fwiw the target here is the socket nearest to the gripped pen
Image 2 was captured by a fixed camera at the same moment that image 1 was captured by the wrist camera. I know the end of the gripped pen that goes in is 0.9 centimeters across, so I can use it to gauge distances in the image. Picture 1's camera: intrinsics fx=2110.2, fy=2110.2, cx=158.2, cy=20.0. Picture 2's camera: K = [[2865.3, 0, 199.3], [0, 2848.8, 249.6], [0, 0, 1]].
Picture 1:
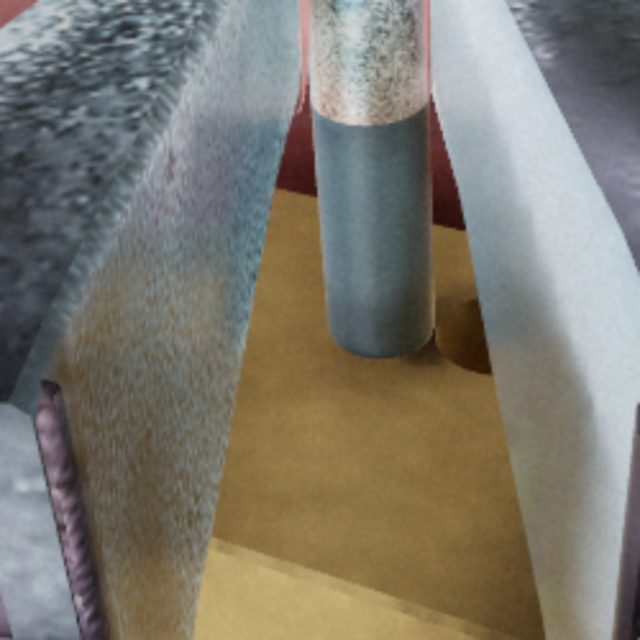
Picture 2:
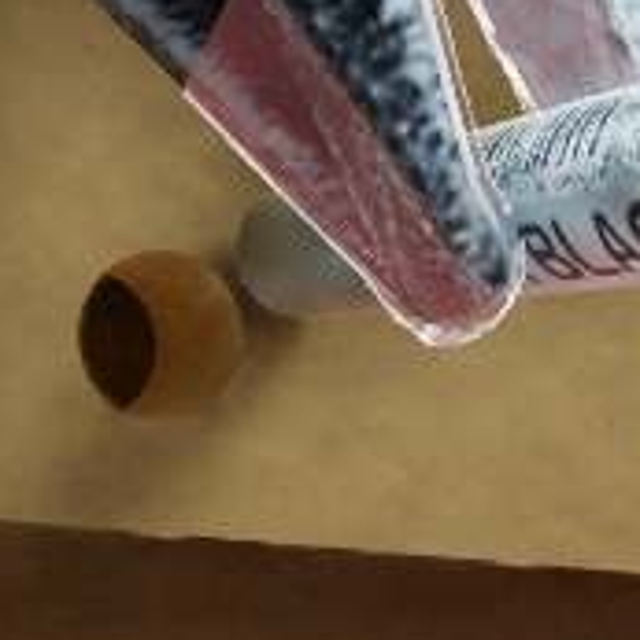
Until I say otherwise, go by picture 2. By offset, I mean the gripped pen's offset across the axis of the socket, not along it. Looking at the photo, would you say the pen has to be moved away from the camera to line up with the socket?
No

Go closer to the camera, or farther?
Closer.

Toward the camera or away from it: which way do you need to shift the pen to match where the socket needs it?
Toward

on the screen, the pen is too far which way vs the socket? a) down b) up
b

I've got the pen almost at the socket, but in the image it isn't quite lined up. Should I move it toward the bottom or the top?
bottom

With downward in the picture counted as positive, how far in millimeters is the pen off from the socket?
-4 mm
